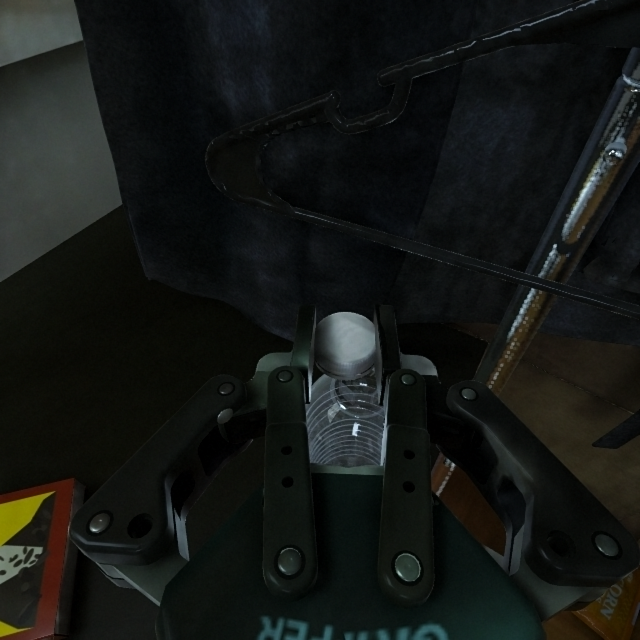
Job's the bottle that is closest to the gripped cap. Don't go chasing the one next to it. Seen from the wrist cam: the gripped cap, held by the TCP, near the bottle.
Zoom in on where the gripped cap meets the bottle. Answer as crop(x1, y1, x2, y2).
crop(280, 280, 420, 420)
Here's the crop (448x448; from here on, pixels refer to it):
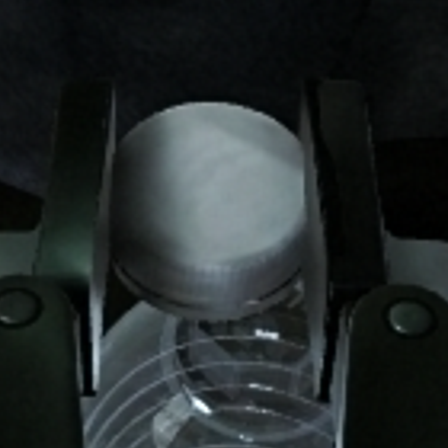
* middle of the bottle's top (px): (264, 304)
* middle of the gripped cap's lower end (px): (209, 232)
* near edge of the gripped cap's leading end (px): (202, 322)
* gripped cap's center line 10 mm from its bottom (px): (210, 187)
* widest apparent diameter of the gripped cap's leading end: 210 px
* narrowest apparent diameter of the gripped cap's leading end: 170 px
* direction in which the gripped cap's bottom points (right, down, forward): [0.03, 0.64, 0.76]
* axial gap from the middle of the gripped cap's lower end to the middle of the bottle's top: 12.7 mm
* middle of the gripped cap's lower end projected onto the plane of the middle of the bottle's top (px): (207, 284)
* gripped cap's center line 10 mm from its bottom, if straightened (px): (210, 187)
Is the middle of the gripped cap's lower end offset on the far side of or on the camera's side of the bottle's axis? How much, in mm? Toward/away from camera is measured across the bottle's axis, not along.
far side, 2.7 mm
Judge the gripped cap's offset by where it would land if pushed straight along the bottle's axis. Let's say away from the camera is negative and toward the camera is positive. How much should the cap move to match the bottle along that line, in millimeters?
+2.7 mm
